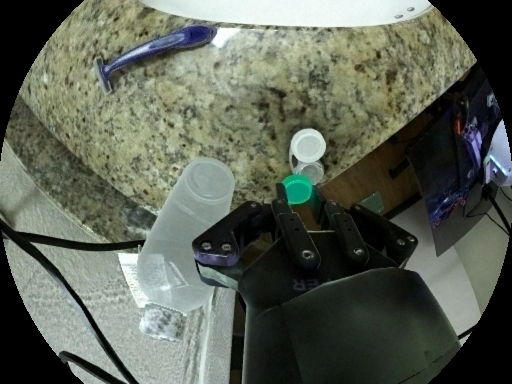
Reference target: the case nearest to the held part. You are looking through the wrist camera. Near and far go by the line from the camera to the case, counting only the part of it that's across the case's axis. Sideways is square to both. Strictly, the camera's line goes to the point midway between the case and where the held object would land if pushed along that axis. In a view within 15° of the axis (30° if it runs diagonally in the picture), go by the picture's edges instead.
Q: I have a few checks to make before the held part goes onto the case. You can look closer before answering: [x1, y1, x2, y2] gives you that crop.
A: [250, 120, 360, 230]
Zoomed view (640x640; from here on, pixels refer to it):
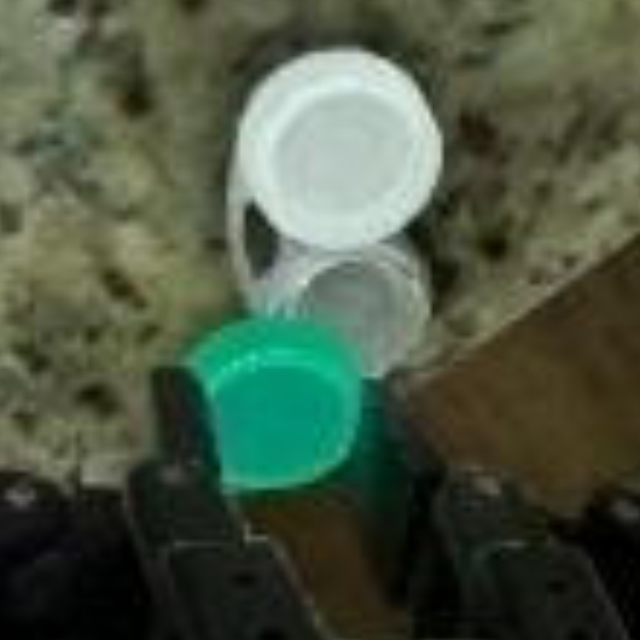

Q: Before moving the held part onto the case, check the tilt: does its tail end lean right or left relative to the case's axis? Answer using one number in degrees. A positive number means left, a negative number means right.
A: 1
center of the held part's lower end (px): (267,391)
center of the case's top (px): (352,323)
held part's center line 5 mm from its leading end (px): (271,410)
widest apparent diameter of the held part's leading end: 186 px
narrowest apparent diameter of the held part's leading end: 142 px
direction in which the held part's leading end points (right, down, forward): [0.04, -0.66, 0.75]
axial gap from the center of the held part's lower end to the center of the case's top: 9.2 mm
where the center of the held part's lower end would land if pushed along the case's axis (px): (259,357)
